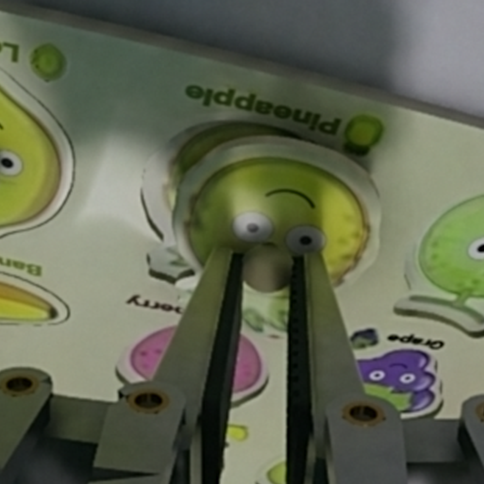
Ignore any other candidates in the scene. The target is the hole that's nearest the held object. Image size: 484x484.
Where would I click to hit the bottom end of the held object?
(271, 244)

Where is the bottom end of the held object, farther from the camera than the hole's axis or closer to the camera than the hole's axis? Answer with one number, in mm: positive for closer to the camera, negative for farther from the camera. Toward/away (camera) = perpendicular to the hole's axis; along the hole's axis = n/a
2.2

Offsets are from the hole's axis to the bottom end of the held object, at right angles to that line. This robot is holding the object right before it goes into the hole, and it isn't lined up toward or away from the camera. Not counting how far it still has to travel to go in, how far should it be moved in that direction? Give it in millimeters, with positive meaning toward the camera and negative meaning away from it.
-2.2 mm

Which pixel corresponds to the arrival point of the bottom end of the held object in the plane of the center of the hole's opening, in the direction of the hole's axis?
(270, 217)

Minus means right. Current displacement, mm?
-9.2 mm

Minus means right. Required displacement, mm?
9.2 mm

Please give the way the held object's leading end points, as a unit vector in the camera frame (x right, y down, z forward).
[0.06, -0.55, 0.83]

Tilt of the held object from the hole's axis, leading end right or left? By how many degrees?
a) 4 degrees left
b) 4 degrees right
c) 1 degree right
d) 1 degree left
b

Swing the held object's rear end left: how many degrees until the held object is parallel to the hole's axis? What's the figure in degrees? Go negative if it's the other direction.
-4

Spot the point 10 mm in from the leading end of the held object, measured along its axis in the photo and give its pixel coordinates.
(268, 273)

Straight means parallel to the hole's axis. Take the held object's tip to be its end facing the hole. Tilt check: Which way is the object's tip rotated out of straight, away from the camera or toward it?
The tip is rotated 3° away from the camera.

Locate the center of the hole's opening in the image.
(234, 223)
